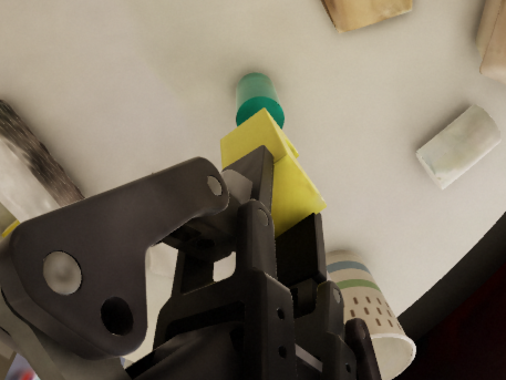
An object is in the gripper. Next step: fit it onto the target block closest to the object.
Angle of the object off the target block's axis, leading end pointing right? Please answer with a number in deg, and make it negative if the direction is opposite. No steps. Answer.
-5
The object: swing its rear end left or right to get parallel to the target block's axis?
Left
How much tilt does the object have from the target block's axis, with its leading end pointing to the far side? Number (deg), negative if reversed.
1
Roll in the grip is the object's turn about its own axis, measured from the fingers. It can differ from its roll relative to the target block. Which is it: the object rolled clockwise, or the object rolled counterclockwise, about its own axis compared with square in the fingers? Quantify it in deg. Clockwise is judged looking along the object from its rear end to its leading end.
1 degree clockwise
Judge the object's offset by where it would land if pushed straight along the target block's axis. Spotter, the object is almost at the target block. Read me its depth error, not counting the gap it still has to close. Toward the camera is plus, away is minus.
-5.5 mm
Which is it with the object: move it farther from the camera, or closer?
Move it closer to the camera, 5.5 mm.
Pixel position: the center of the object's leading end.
(258, 144)
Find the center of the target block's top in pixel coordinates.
(260, 120)
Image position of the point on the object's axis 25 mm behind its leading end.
(264, 164)
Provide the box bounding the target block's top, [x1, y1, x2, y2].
[235, 96, 284, 142]
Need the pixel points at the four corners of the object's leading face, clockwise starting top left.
(219, 140), (264, 107), (295, 148), (252, 178)
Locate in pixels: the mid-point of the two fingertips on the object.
(275, 190)
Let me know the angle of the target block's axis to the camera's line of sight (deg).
21
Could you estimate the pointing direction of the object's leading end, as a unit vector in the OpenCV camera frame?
[-0.07, -0.35, 0.93]
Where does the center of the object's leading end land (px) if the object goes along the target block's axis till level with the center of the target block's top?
(256, 129)
